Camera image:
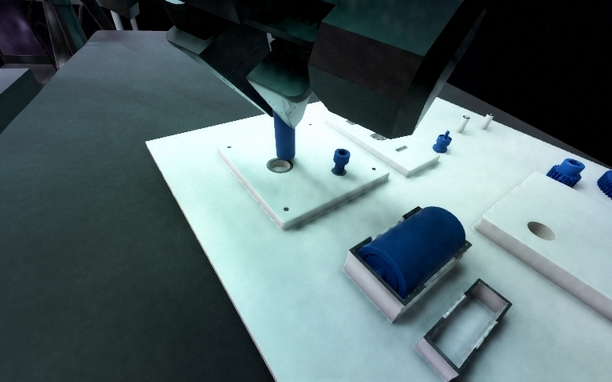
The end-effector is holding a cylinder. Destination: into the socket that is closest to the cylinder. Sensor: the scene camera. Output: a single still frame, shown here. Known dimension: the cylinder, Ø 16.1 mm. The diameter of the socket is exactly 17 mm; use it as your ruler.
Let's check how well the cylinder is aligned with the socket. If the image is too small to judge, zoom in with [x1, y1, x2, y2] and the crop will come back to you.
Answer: [210, 90, 310, 190]
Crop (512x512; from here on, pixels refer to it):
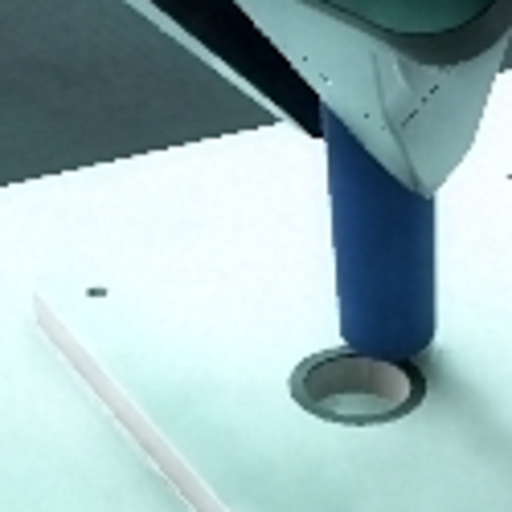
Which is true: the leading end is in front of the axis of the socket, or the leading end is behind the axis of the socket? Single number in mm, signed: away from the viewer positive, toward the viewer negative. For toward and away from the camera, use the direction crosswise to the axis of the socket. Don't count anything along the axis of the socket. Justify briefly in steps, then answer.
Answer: Leading end at [388, 327], socket at [357, 383]
Gap along the axis ≈ 4.7 mm
Pushed straight in, it lands at [387, 350]
Its miss has a component of 34.5 px away from the viewer
Scale that way ≈ 3.5 px/mm
Offset = 34.5 / 3.5 = 9.9 mm
So: 9.9
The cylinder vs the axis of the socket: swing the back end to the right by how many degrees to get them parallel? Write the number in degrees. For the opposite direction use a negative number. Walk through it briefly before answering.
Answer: Leading end at [388, 327]
30 mm back along its center line: [382, 186]
If it were straight, that would be at [394, 161]
The difference has a component of 11.6 px to the left
At about 6.74 px/mm, that's 11.6 / 6.74 = 1.7 mm
Its back end leans asin(1.7 / 30) = 3° that way, so its leading end points to the right
So: 3
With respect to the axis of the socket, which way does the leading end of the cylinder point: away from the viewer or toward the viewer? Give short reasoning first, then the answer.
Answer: If it were straight, the cylinder would be seen about 56° from end-on
It's seen about 44° from end-on
Its back end leans 56 - 44 = 12° toward the viewer, so its leading end points away from the viewer
So: Away
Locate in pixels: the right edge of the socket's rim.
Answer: [411, 386]
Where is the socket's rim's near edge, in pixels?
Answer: [356, 416]
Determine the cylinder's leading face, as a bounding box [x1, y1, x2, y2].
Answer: [339, 292, 436, 363]
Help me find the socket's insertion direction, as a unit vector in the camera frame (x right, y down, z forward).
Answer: [-0.08, 0.75, 0.66]
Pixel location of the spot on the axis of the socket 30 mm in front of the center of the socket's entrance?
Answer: [361, 219]
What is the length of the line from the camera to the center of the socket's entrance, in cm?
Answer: 22.3 cm
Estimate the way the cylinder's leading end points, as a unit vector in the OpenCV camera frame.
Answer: [-0.04, 0.59, 0.81]
